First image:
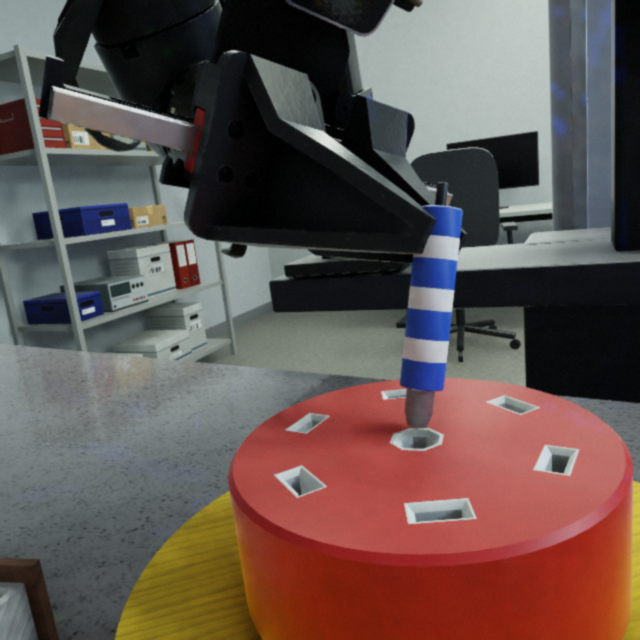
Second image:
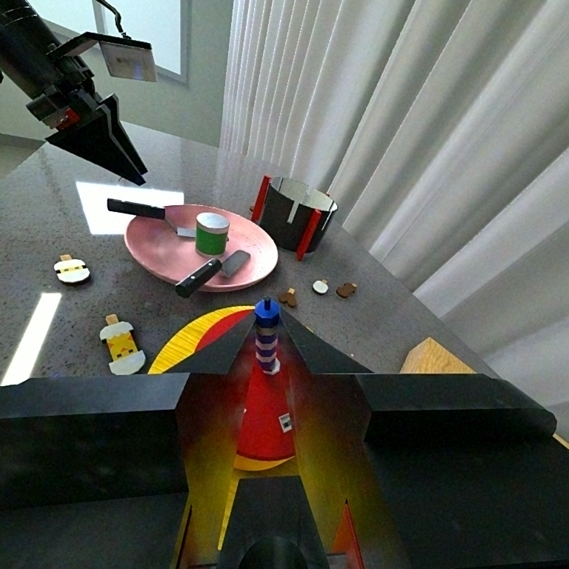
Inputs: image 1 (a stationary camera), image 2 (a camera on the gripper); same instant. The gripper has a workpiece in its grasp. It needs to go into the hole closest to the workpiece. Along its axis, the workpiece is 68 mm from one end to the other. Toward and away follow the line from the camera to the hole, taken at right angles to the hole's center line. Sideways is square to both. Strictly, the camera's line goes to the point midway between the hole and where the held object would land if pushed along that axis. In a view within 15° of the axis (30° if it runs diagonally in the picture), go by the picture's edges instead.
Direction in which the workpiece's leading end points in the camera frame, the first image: [-0.09, 0.99, 0.06]
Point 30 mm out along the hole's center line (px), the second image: (283,341)
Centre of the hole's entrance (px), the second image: (270,364)
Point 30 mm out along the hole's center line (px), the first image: (408,333)

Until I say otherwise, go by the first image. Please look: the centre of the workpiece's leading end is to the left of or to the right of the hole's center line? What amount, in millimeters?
0 mm

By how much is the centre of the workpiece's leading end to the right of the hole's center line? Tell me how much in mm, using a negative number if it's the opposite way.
0

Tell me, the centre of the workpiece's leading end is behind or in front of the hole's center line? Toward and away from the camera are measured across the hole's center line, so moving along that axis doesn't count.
Behind

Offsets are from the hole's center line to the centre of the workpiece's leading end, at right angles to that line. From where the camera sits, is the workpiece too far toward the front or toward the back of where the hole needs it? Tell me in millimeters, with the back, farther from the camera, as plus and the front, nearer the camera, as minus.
+5 mm
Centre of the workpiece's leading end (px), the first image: (417,425)
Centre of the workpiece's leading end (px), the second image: (265,367)
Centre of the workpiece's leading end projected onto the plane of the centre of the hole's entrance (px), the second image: (265,368)
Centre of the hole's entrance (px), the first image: (416,438)
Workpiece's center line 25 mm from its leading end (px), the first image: (426,338)
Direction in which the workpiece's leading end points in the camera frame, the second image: [-0.07, 0.74, 0.67]
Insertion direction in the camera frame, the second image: [-0.32, 0.71, 0.62]
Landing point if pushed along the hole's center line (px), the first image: (417,431)

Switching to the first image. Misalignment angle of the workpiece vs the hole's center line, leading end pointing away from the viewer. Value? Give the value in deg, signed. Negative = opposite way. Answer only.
-10

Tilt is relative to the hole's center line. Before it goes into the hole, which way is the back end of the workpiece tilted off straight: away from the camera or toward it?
The back end is tilted 10° away from the camera.
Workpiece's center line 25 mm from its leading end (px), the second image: (266,347)
